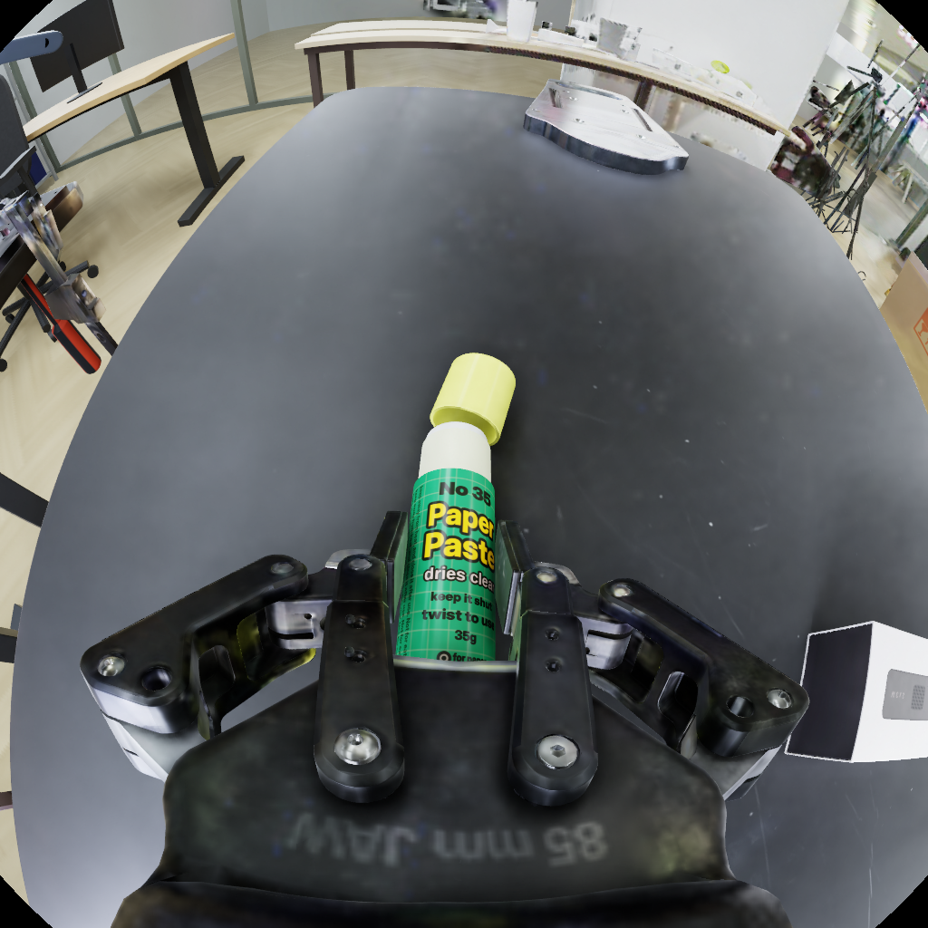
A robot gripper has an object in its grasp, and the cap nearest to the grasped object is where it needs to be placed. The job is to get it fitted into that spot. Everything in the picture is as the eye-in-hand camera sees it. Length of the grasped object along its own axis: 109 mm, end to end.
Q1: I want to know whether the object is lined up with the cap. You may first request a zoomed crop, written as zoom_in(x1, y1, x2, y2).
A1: zoom_in(240, 360, 570, 690)
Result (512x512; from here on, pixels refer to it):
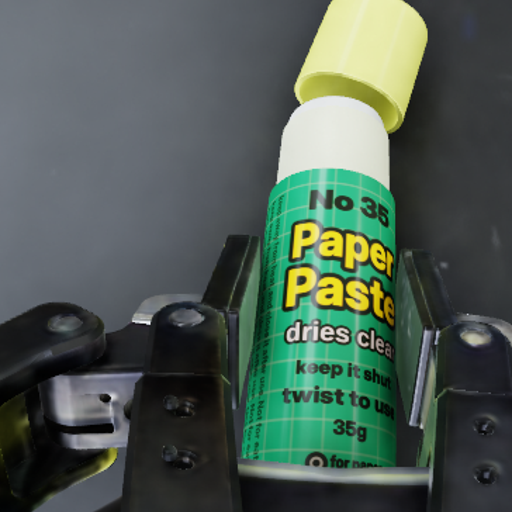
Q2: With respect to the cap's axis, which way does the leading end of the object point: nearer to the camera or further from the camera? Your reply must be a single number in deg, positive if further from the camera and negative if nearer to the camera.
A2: 16
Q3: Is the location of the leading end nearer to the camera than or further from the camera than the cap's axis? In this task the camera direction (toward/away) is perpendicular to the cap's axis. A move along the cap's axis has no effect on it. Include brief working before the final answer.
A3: Leading end at (336, 127), cap at (348, 105)
Gap along the axis ≈ 8.6 mm
Pushed straight in, it lands at (346, 100)
Its miss has a component of 4.7 px nearer to the camera
Scale that way ≈ 1.82 px/mm
Offset = 4.7 / 1.82 = 2.6 mm
Answer: Nearer
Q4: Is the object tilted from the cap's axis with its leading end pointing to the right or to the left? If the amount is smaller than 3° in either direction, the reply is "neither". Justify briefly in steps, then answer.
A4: Leading end at (336, 127)
50 mm back along its center line: (326, 303)
If it were straight, that would be at (270, 309)
The difference has a component of 49.2 px to the right
At about 4.47 px/mm, that's 49.2 / 4.47 = 11.0 mm
Its tail end leans asin(11.0 / 50) = 13° that way, so its leading end points to the left
Answer: Left
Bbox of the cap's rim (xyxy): [300, 75, 397, 133]
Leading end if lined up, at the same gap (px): (338, 133)
